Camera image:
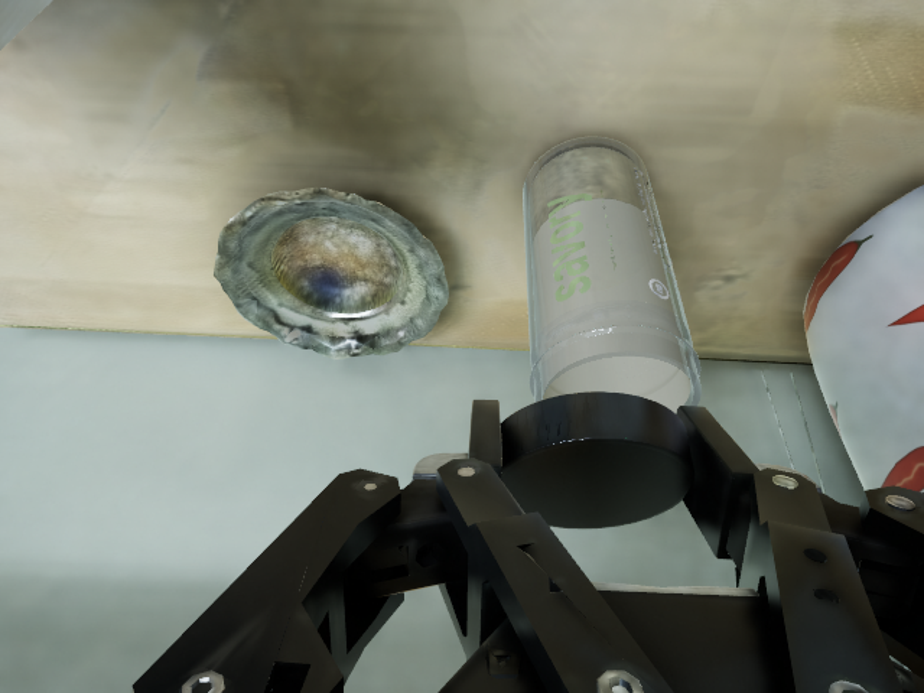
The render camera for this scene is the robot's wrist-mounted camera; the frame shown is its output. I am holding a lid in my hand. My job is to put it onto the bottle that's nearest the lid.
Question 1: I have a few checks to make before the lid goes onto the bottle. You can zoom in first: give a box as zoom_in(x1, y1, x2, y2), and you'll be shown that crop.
zoom_in(410, 180, 790, 560)
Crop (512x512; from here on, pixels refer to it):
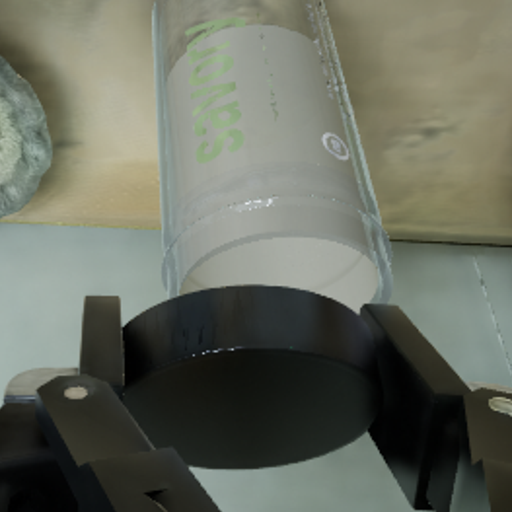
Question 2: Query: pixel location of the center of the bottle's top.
(278, 299)
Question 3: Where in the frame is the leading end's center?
(237, 357)
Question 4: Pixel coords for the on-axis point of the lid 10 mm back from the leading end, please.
(242, 404)
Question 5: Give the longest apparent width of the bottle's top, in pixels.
227
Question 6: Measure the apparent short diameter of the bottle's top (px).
123
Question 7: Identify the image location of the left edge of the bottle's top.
(168, 310)
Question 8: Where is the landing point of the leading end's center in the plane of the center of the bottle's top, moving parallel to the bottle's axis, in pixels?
(230, 292)
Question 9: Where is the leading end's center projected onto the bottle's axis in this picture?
(288, 363)
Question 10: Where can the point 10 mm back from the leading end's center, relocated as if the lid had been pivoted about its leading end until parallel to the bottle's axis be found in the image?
(242, 404)
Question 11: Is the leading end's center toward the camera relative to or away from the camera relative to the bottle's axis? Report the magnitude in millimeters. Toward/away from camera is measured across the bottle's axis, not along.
4.2 mm toward
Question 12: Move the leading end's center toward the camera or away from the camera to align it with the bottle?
Away
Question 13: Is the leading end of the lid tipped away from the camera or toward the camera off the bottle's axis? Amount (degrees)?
1° toward
